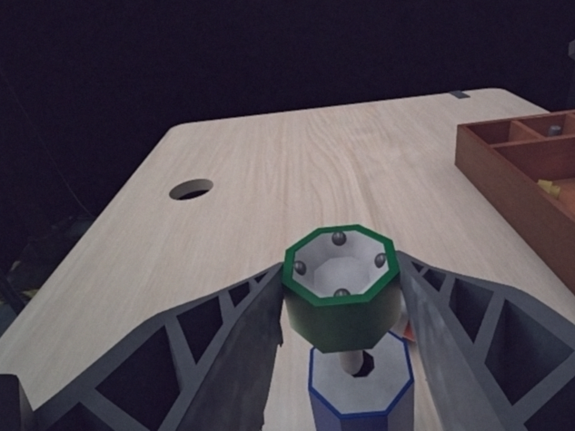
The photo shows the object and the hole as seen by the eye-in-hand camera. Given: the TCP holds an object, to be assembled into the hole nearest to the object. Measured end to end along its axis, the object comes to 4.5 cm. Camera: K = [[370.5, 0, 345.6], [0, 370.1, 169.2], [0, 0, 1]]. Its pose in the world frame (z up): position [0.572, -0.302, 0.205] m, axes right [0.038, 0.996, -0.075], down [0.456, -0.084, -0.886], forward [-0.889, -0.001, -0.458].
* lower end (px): (351, 366)
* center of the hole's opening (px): (359, 363)
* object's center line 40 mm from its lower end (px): (341, 273)
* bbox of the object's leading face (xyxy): [341, 357, 361, 376]
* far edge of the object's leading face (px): (351, 357)
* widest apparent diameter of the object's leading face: 20 px
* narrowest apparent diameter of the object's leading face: 19 px
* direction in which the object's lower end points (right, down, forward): [0.08, 0.88, 0.47]
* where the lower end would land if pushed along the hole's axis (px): (353, 386)

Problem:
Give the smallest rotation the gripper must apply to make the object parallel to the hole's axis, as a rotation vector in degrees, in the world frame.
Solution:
[0, -1, 0]

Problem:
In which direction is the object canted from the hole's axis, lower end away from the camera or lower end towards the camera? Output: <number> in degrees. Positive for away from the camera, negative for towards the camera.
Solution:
0.7

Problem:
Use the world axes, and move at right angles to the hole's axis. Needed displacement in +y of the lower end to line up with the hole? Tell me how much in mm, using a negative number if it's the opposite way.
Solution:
2.5

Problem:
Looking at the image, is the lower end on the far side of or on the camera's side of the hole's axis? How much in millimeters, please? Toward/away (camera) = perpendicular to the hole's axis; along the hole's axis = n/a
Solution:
camera's side, 8.0 mm

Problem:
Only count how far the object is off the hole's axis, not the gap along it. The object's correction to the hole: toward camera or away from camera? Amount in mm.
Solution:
Away from camera, 8.0 mm.

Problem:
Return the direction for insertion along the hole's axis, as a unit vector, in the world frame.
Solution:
[0.00, 0.00, -1.00]
